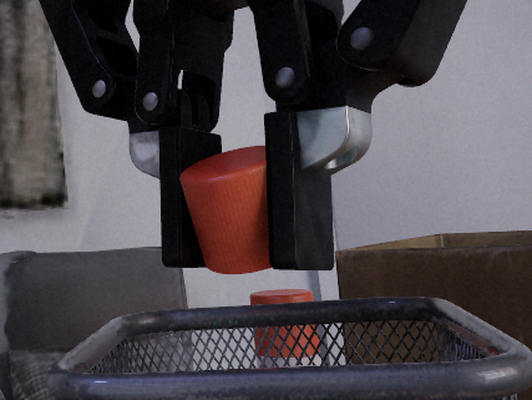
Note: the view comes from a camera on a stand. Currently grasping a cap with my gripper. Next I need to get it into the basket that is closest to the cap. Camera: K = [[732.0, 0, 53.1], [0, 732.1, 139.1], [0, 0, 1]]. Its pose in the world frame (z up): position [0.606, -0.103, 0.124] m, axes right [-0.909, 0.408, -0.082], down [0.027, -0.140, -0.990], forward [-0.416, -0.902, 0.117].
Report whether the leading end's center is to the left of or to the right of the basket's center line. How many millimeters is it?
left, 0.7 mm

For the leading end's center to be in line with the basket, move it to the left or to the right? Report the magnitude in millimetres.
right, 0.7 mm

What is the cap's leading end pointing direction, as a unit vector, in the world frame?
[-0.31, -0.12, -0.94]

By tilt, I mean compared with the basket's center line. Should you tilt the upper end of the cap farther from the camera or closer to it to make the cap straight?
farther

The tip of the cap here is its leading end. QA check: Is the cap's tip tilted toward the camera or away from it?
The tip is tilted 17° away from the camera.

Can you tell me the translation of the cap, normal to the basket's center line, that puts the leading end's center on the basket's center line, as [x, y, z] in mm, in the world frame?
[-0.2, 0.7, 0.0]

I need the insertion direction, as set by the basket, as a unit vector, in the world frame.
[0.00, 0.00, -1.00]
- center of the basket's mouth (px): [267, 331]
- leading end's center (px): [255, 252]
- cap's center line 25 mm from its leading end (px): [229, 162]
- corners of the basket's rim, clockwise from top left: [49, 374], [127, 315], [424, 301], [525, 361]
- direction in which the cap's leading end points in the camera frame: [0.31, 0.94, 0.13]
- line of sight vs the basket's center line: 81°
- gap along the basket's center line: 20.2 mm
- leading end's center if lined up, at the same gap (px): [258, 252]
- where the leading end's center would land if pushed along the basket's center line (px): [264, 331]
